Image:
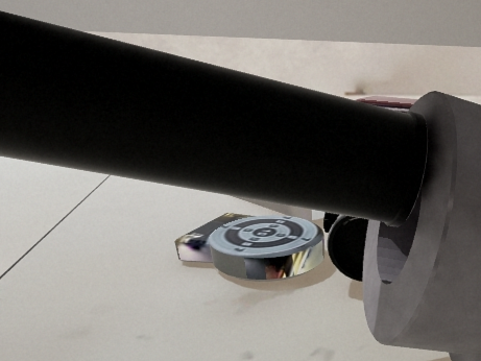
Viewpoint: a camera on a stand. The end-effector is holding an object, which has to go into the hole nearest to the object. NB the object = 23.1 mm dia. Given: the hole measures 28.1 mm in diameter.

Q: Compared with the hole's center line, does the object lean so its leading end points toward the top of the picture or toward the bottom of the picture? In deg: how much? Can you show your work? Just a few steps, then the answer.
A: Leading end at (407, 172)
50 mm back along its center line: (140, 116)
If it were straight, that would be at (140, 106)
The difference has a component of 9.8 px toward the bottom of the picture
At about 5.99 px/mm, that's 9.8 / 5.99 = 1.6 mm
Its tail end leans asin(1.6 / 50) = 2° that way, so its leading end points toward the top of the picture
=> up, 2 degrees
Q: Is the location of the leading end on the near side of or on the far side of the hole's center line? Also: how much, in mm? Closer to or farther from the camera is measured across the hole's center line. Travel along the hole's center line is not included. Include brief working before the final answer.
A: Leading end at (407, 172), hole at (396, 221)
Gap along the axis ≈ 0.8 mm
Pushed straight in, it lands at (410, 173)
Its miss has a component of 3.4 px to the near side
Scale that way ≈ 1.35 px/mm
Offset = 3.4 / 1.35 = 2.5 mm
=> near side, 2.5 mm
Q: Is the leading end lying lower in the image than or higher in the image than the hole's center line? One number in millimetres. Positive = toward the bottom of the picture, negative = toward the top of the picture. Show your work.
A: Leading end at (407, 172), hole at (396, 221)
Gap along the axis ≈ 0.8 mm
Pushed straight in, it lands at (410, 173)
Its miss has a component of 50.4 px toward the top of the picture
Scale that way ≈ 4.75 px/mm
Offset = 50.4 / 4.75 = 10.6 mm
=> -10.6
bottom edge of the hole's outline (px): (382, 282)
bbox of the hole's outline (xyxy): [376, 157, 421, 284]
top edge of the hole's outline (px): (410, 156)
